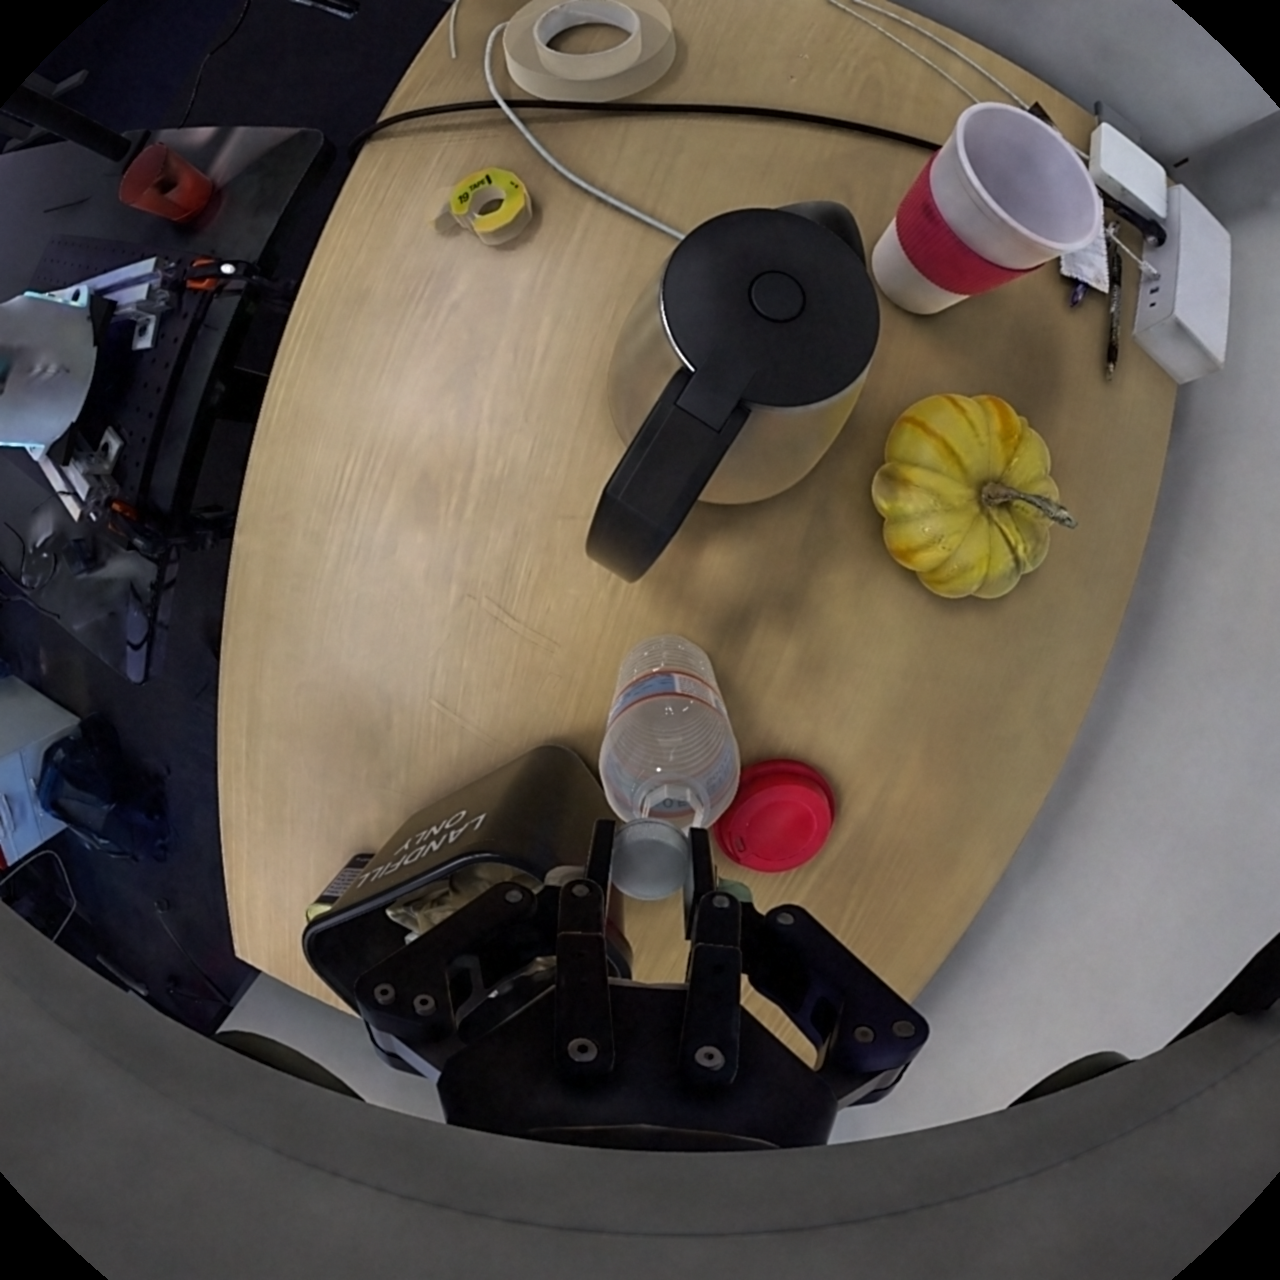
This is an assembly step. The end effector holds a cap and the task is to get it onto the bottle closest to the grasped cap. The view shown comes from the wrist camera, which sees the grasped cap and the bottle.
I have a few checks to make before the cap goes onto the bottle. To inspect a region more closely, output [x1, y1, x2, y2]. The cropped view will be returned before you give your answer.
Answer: [540, 730, 720, 910]
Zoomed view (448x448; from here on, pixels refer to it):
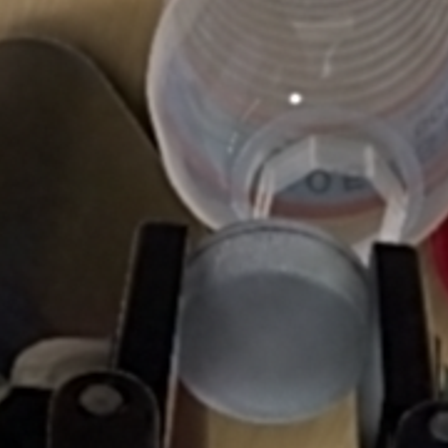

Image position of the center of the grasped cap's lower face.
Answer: [272, 300]

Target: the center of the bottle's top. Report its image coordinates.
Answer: [328, 227]

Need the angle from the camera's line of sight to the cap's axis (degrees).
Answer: 35.3°

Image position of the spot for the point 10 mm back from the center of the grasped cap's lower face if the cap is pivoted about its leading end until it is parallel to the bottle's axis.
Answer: [271, 340]

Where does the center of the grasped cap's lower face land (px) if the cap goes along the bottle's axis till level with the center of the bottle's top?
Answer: [274, 241]

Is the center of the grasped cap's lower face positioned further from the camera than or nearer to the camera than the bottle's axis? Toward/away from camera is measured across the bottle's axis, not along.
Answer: Further

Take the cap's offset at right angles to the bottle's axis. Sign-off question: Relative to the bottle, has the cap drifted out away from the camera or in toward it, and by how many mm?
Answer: Out away from the camera, 2.4 mm

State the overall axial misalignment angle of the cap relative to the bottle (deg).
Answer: 1.1°
